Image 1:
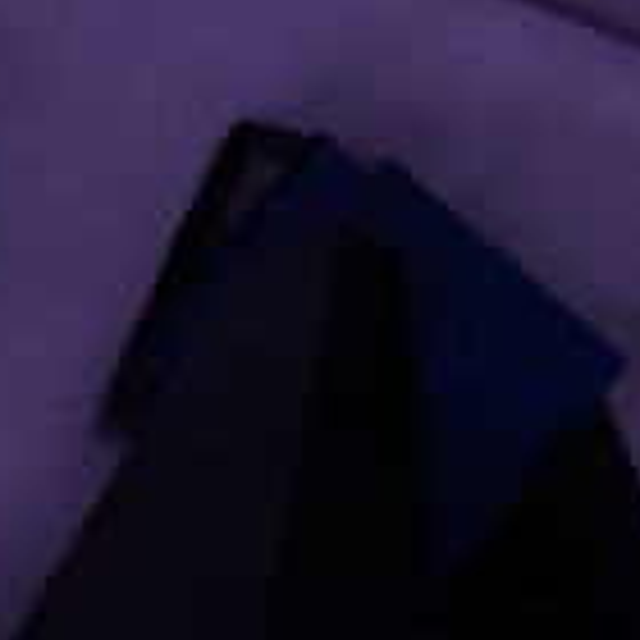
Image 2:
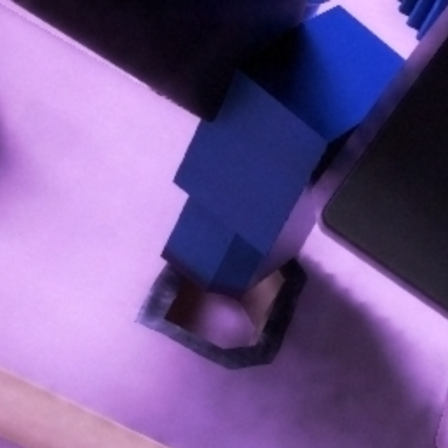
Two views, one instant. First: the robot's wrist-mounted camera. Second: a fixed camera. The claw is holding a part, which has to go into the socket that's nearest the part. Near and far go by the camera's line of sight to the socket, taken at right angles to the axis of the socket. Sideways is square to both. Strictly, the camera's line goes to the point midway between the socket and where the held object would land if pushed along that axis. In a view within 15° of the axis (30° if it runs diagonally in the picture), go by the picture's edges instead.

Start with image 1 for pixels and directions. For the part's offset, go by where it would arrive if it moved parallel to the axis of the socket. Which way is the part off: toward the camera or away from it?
Toward the camera, 2.5 mm.

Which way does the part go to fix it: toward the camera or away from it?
Away from the camera, 2.5 mm.

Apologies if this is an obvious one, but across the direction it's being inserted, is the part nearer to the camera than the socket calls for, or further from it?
nearer

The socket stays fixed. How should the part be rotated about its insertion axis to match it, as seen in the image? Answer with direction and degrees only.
counterclockwise 17 degrees

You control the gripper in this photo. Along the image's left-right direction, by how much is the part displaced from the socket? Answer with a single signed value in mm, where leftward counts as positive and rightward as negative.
-2.3 mm

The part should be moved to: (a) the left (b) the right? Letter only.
a
